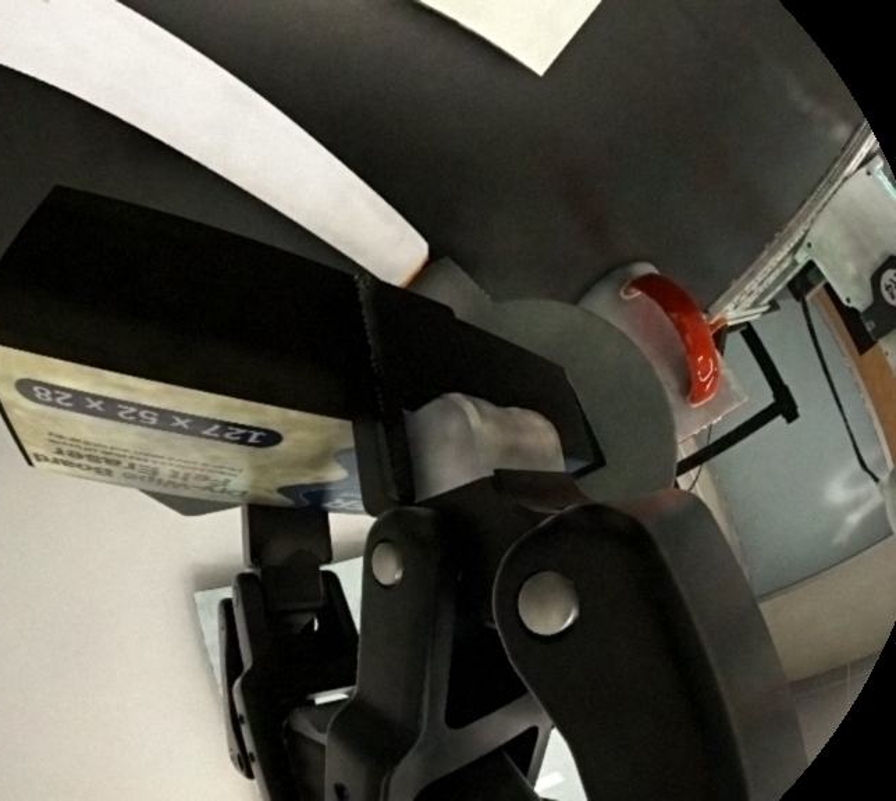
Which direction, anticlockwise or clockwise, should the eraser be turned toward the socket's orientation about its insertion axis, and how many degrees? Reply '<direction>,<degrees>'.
anticlockwise,4.4
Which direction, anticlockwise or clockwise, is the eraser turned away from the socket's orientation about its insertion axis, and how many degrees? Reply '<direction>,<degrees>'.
clockwise,4.4
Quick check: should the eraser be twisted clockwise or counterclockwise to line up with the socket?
counterclockwise
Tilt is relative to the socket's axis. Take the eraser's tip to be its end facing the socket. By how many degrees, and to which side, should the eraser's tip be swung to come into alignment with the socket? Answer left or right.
24.4 degrees, left
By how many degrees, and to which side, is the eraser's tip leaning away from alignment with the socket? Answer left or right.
24.4 degrees, right
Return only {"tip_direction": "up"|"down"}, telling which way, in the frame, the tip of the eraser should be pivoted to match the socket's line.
{"tip_direction": "up"}
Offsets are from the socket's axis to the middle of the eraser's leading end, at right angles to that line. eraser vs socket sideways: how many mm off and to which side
2.7 mm, right
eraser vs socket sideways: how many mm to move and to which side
2.7 mm, left
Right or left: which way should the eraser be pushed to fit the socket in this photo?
It should be pushed to the left.
